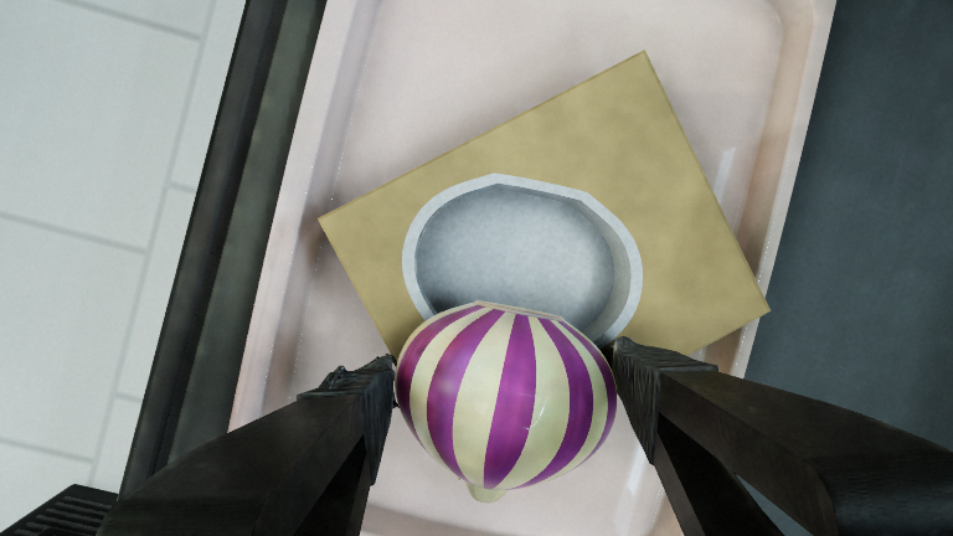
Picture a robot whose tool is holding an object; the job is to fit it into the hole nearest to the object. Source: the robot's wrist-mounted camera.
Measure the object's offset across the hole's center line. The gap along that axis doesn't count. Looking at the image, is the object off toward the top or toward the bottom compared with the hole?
It's off toward the bottom of the image.
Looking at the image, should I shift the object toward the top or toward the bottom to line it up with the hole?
Shift it toward the top of the image.
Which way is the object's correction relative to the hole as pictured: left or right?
Right
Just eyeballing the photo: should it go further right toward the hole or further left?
It should go further right.
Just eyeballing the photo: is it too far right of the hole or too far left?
It's too far left.
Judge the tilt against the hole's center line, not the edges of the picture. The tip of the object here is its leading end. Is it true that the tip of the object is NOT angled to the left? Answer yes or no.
yes
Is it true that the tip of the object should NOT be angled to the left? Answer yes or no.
no
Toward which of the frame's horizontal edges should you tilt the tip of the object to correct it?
Toward the top edge
